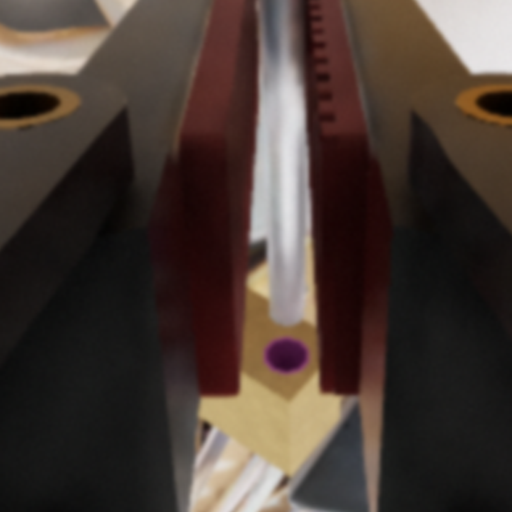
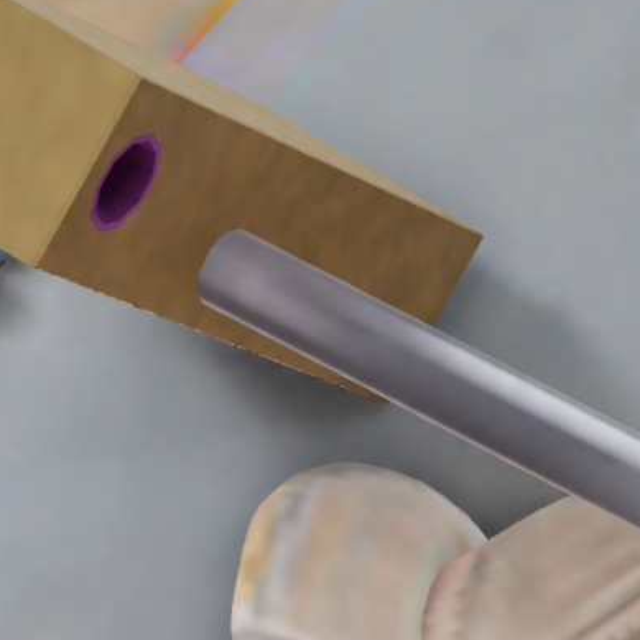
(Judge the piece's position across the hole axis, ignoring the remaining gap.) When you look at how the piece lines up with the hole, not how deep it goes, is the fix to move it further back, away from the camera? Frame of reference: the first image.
No
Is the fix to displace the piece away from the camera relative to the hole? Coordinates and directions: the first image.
No
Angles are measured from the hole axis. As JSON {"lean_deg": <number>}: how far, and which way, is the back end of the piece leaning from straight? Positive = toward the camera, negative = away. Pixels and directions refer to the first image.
{"lean_deg": 4}
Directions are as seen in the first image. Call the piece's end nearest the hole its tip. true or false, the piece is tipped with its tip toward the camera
false
